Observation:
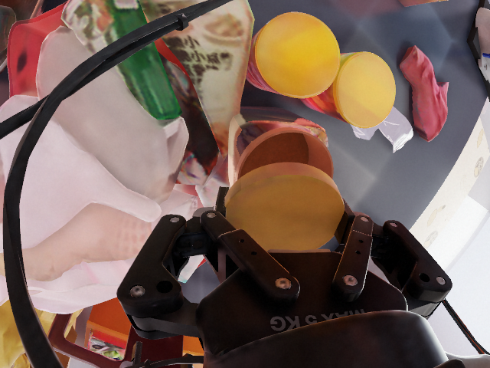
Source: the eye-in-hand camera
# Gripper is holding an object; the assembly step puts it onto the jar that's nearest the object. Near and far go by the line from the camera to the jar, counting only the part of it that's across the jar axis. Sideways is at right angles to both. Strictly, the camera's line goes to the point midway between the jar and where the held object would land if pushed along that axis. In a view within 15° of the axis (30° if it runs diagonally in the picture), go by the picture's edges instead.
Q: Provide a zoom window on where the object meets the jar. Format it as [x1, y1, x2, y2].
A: [200, 138, 430, 368]
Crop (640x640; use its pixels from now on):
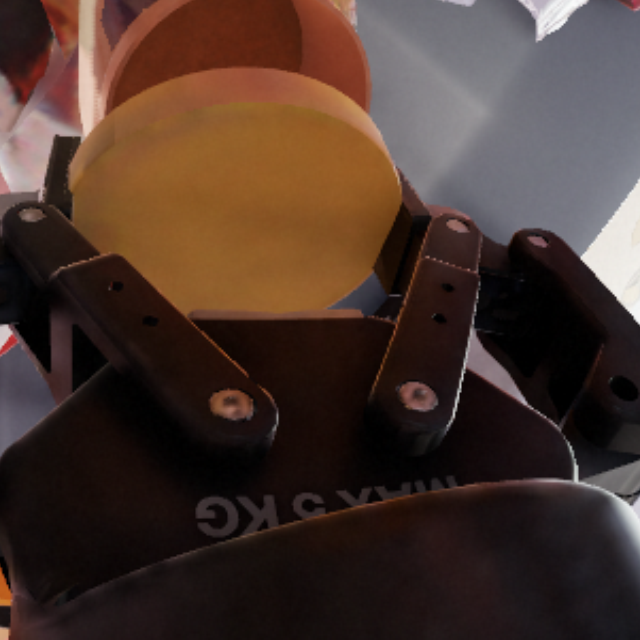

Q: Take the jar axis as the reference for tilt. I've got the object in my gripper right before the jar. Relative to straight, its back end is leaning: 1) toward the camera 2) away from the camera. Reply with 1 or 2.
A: 2

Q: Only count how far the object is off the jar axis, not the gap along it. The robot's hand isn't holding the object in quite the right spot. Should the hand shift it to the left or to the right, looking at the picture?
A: It should shift it to the right.

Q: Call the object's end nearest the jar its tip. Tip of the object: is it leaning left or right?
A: Right.

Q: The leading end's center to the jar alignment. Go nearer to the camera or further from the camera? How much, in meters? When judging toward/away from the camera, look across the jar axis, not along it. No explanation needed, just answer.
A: 0.006 m nearer

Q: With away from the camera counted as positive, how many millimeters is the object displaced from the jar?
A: 6 mm

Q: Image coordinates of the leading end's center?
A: [229, 207]

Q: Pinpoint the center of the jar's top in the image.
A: [245, 118]

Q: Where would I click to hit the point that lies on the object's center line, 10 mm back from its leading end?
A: [234, 239]

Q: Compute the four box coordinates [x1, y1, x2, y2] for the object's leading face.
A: [64, 67, 389, 305]

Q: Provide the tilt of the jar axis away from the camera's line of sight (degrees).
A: 32

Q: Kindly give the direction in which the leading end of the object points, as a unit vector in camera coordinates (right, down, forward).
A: [0.01, -0.62, 0.78]

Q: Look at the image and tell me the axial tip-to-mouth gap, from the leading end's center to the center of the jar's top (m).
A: 0.021

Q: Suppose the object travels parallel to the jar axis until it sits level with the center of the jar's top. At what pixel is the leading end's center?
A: [207, 163]

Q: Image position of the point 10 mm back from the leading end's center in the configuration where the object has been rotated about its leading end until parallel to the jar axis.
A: [242, 232]
